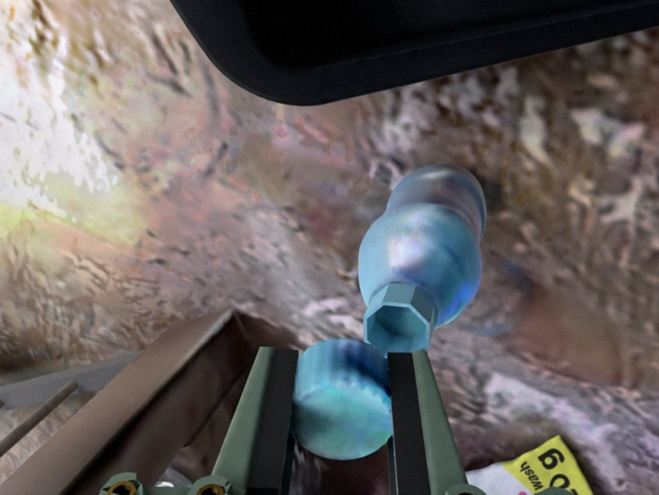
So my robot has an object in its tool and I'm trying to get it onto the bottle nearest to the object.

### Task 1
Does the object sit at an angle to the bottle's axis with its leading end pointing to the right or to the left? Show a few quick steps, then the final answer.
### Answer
Leading end at (342, 377)
10 mm back along its center line: (342, 400)
If it were straight, that would be at (334, 396)
The difference has a component of 8.4 px to the right
At about 3.38 px/mm, that's 8.4 / 3.38 = 2.5 mm
Its tail end leans asin(2.5 / 10) = 14° that way, so its leading end points to the left
=> left
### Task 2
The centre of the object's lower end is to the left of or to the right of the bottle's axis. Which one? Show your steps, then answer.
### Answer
Leading end at (342, 377), bottle at (396, 332)
Gap along the axis ≈ 37.4 mm
Pushed straight on, it lands at (367, 319)
Its miss has a component of 31.2 px to the left
Scale that way ≈ 2.71 px/mm
Offset = 31.2 / 2.71 = 11.5 mm
=> left
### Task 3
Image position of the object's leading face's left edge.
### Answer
(293, 366)
